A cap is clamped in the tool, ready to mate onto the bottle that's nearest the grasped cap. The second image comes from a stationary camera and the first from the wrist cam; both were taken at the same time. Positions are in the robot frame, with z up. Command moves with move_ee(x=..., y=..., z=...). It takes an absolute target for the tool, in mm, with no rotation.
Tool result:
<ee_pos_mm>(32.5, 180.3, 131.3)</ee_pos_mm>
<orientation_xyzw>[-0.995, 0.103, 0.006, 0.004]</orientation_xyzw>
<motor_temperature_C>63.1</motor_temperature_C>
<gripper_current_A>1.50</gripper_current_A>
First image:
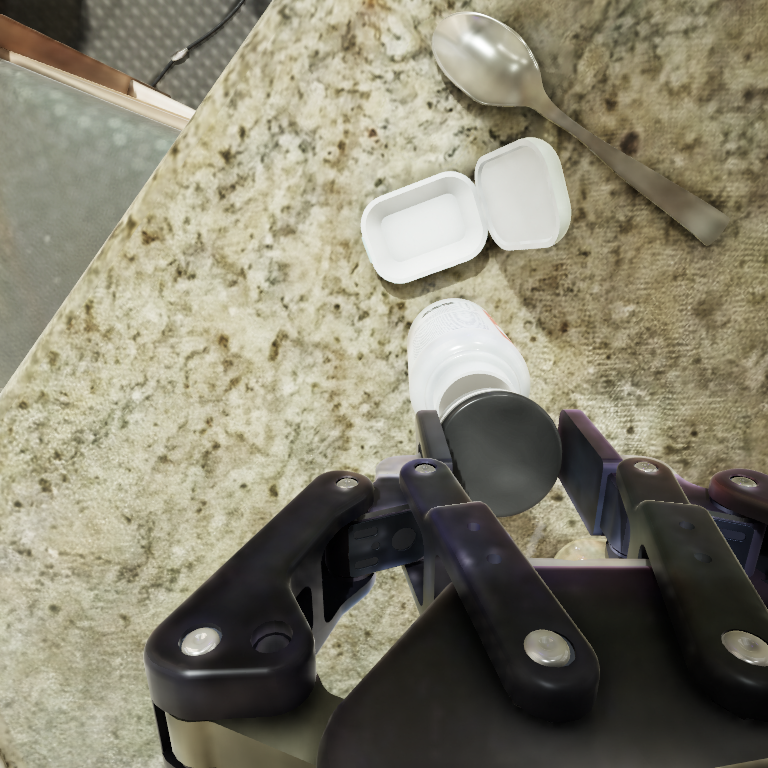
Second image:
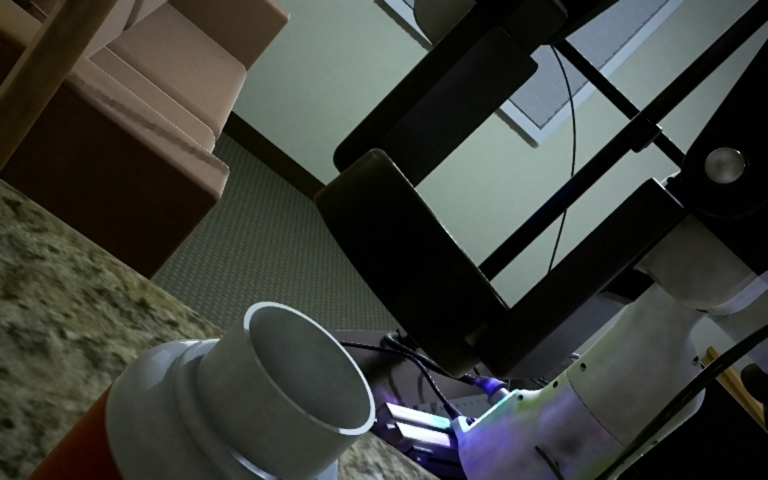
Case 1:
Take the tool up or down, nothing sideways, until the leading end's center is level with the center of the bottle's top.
move_ee(x=32.5, y=180.3, z=108.8)

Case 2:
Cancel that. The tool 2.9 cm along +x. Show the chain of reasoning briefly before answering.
Now at (32.5, 180.3, 131.3)
Move by (29.0, 0.0, 0.0)
x: 32.5 + 29.0 = 61.5
y: 180.3 + 0.0 = 180.3
z: 131.3 + 0.0 = 131.3
=> move_ee(x=61.5, y=180.3, z=131.3)
